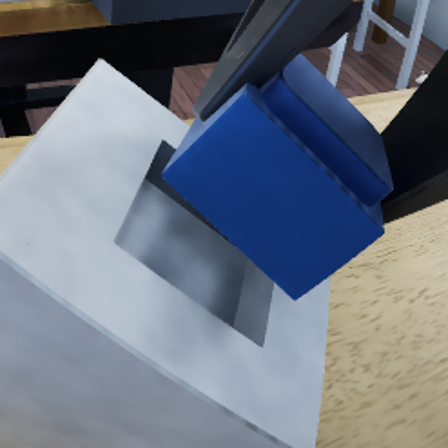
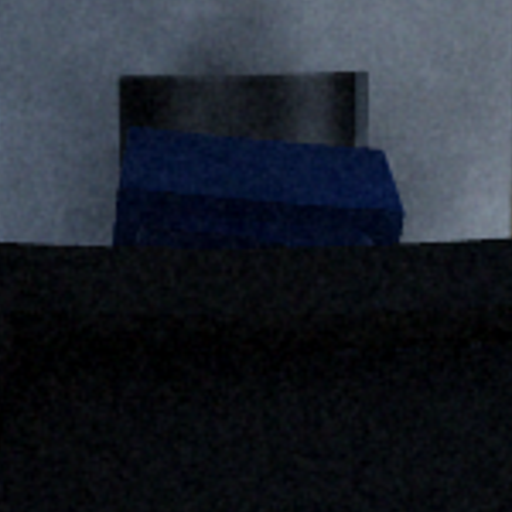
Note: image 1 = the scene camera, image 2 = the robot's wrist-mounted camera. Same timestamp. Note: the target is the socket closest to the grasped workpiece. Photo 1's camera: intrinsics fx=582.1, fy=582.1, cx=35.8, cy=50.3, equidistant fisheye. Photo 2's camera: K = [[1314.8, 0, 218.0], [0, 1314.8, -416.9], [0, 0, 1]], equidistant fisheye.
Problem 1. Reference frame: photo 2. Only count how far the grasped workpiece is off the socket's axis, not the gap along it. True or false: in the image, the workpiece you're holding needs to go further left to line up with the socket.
False
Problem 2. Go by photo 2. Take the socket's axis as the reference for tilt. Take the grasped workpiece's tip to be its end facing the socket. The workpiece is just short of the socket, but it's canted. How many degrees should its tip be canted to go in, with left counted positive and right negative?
+4°
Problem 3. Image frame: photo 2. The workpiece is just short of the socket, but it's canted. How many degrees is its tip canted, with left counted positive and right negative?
-4°
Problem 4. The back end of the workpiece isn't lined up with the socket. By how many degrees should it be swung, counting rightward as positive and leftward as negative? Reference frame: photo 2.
+4°
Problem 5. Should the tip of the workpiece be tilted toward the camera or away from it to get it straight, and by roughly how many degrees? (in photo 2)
Away from the camera, 5°
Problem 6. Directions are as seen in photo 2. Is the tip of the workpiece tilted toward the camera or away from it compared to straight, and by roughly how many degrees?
Toward the camera, 5°
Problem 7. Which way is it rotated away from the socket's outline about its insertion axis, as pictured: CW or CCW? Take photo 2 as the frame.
CW
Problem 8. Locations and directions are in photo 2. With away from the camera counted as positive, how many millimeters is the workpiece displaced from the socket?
5.3 mm
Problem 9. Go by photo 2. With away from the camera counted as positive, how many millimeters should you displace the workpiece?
-5.3 mm
